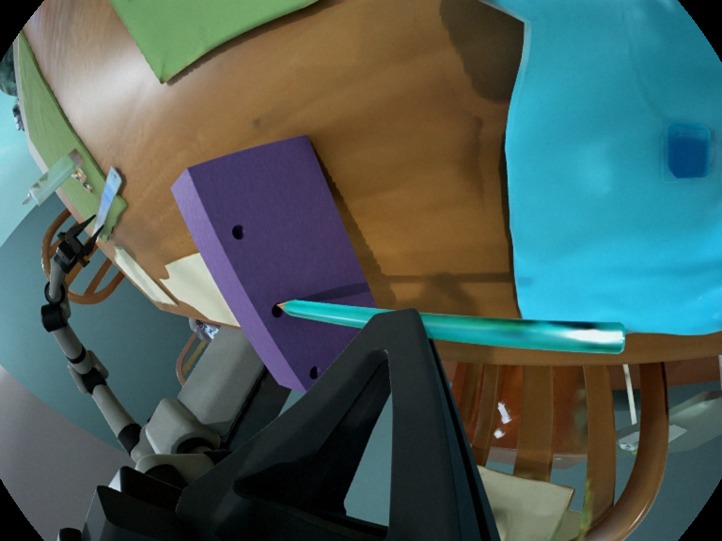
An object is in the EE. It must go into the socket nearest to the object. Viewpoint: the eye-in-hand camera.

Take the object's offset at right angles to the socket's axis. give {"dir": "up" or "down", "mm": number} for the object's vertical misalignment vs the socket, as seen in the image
{"dir": "up", "mm": 2.4}
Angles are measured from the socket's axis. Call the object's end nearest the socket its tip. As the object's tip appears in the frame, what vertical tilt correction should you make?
Tip tilted down
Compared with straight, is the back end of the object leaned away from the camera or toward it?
Toward the camera
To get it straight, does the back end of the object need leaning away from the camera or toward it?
Away from the camera
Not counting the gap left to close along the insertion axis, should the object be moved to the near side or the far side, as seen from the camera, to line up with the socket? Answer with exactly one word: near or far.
far
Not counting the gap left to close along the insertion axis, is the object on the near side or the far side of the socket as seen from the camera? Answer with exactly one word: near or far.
near
